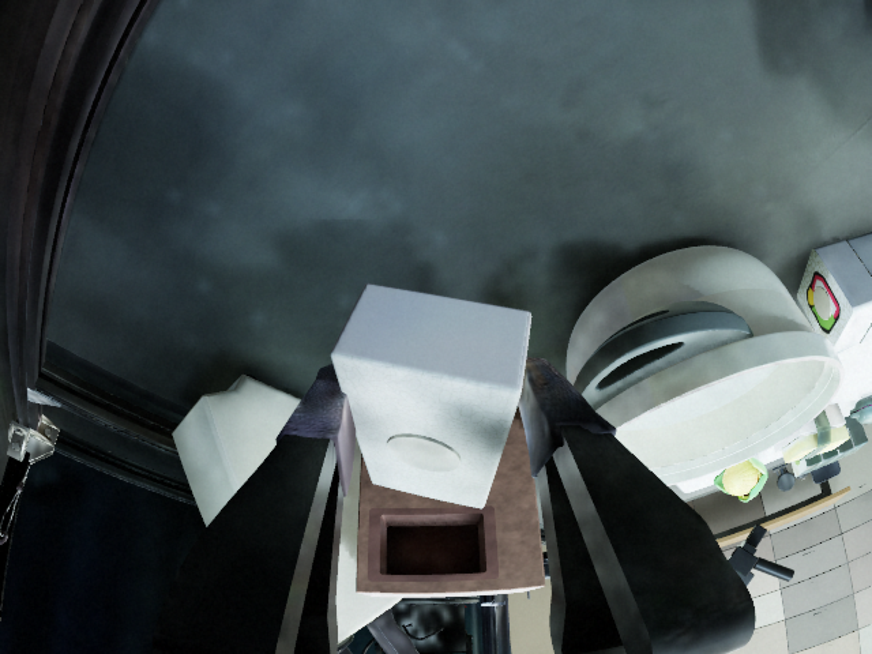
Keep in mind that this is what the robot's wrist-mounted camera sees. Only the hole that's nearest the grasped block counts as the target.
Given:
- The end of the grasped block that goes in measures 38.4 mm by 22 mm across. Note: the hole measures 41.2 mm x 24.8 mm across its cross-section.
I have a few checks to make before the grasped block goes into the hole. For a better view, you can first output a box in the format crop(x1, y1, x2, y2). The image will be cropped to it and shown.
crop(230, 294, 590, 654)
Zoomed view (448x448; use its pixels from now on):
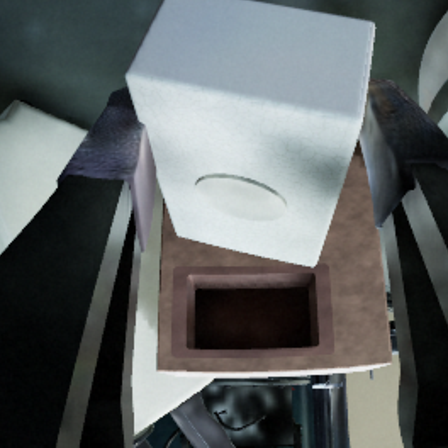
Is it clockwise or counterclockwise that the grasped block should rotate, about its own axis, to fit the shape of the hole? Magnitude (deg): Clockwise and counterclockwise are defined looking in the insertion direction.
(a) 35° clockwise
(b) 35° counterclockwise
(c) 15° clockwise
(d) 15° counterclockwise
d
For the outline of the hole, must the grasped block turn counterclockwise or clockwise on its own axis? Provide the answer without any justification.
counterclockwise
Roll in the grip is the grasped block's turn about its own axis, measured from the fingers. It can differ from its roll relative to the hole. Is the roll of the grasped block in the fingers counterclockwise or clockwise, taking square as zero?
clockwise
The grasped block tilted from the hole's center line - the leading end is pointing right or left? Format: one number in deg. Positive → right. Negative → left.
0
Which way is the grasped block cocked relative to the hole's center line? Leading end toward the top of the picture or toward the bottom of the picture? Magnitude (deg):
4° down
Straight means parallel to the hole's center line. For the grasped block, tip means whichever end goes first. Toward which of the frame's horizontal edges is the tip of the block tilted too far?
Toward the bottom edge
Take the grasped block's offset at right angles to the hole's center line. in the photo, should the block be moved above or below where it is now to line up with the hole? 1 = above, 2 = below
2
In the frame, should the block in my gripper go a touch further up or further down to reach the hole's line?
down
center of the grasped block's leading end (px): (254, 217)
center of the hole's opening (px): (251, 311)
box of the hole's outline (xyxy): [185, 272, 319, 349]
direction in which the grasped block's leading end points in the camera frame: [0.00, 0.66, 0.75]
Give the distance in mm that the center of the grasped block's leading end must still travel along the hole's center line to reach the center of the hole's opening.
Can't tell exactly when looking along the axis: probably 24 to 42 mm. A side view would help.
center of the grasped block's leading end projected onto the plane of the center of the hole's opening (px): (254, 247)
